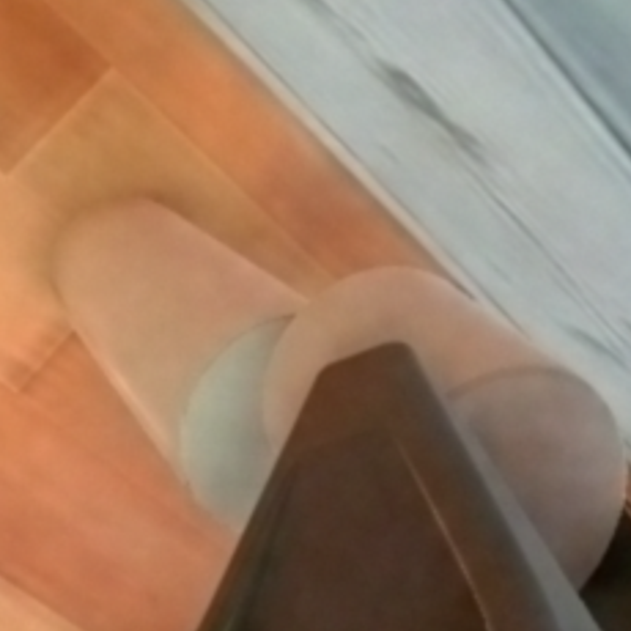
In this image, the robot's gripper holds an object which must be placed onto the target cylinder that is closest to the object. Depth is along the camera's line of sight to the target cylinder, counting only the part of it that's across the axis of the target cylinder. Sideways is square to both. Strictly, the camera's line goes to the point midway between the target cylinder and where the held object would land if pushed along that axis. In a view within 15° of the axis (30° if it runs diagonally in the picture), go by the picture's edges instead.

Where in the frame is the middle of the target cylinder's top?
(290, 425)
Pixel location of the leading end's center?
(379, 383)
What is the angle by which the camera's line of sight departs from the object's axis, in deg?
34°
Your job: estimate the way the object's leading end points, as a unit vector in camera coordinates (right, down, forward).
[-0.39, -0.18, 0.90]
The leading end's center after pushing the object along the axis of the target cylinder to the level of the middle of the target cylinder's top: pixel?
(326, 345)
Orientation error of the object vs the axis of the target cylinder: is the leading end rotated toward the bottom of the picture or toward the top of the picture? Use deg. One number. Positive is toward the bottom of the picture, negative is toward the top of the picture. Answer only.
-6
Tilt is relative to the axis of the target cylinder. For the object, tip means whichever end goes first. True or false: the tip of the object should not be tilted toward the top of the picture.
True
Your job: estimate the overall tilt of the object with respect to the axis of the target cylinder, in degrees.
6°
